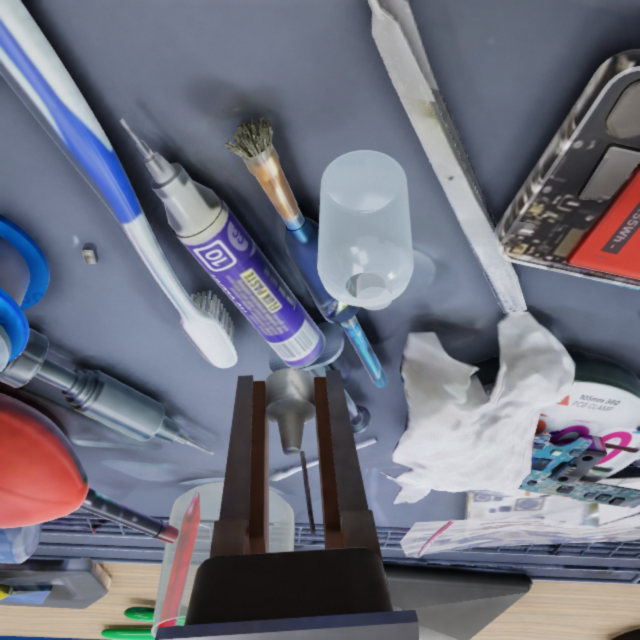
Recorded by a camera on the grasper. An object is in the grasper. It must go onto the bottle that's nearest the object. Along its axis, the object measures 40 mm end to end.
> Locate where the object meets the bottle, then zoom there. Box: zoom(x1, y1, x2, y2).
zoom(110, 280, 420, 590)
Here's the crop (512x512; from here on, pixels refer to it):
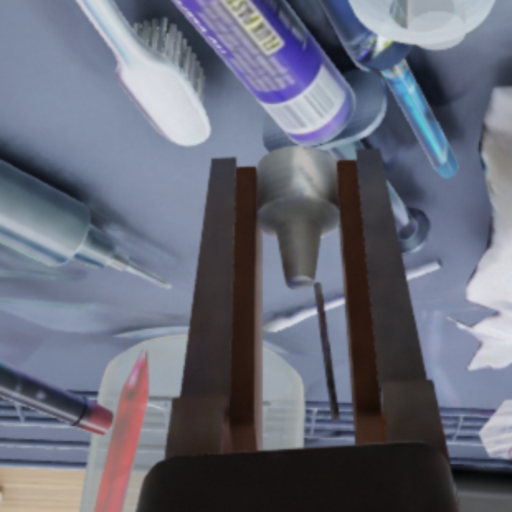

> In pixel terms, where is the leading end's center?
(298,170)

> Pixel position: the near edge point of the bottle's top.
(438,11)

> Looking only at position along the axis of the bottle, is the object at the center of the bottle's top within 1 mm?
No

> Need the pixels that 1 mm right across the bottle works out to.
6.1

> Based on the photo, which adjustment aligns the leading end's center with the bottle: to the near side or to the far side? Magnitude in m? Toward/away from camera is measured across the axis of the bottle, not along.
Near side, 0.0061 m

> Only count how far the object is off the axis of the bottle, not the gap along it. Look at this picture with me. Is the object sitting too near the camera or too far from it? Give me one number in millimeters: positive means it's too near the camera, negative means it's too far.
-6.1 mm

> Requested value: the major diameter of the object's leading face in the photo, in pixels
83 px

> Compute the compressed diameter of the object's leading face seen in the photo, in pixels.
47 px

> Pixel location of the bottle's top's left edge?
(407,31)

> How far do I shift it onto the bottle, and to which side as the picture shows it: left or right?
22.2 mm to the right

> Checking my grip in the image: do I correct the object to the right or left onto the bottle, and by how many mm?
Right, 22.2 mm

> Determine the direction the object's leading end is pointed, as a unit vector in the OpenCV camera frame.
[-0.04, -0.76, 0.64]

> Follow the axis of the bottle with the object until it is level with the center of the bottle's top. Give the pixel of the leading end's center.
(304,54)

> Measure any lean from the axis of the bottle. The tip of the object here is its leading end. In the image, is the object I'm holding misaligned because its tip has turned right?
No

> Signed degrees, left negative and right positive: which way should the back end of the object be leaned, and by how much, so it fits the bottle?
-3°

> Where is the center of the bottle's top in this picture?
(437,31)

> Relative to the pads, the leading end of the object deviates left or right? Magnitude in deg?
Right, 1 deg

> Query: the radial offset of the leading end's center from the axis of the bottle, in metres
0.0230 m
